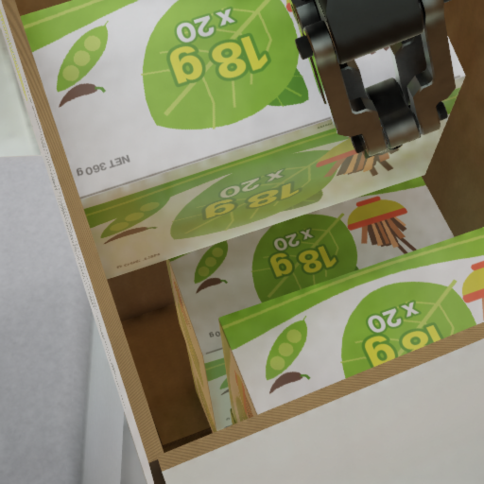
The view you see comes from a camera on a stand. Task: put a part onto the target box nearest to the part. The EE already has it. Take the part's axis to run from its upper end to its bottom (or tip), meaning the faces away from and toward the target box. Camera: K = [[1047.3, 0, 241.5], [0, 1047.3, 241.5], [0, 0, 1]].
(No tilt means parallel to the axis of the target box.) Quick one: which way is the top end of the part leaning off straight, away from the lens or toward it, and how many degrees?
Toward the lens, 15°
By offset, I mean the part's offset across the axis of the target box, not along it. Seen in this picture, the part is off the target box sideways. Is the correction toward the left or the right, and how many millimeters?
Toward the right, 32.3 mm
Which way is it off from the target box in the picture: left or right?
Left
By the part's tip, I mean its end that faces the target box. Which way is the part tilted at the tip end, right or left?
Left
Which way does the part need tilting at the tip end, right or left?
Right
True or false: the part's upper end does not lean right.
false
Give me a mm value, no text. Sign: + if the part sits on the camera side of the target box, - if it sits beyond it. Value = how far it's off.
8.7
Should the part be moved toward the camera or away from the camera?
away from the camera
